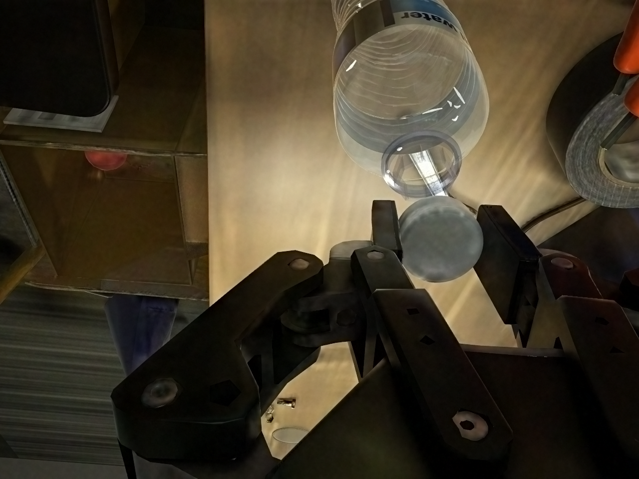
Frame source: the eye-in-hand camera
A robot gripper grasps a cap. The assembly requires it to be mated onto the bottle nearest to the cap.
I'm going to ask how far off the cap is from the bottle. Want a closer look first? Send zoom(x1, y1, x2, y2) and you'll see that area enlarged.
zoom(320, 100, 510, 290)
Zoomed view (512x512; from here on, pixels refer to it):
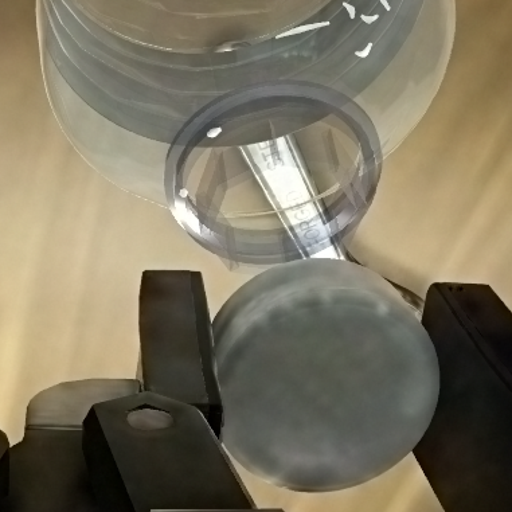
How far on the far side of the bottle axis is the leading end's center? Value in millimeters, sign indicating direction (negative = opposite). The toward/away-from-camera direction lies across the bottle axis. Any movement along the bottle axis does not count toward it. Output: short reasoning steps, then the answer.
Leading end at (308, 359), bottle at (282, 221)
Gap along the axis ≈ 22.9 mm
Pushed straight on, it lands at (285, 235)
Its miss has a component of 14.7 px to the far side
Scale that way ≈ 5.62 px/mm
Offset = 14.7 / 5.62 = 2.6 mm
So: 2.6
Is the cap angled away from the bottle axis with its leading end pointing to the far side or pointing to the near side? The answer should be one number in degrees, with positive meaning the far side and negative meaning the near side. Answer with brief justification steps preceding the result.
If it were straight, the cap would be seen about 47° from end-on
It's seen about 28° from end-on
Its rear end leans 47 - 28 = 19° to the near side, so its leading end points to the far side
So: 19
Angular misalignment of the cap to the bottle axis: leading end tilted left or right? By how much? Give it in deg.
left, 4°
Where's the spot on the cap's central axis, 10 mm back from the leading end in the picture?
(323, 398)
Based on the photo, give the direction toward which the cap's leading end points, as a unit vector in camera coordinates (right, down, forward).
[0.04, -0.46, 0.89]
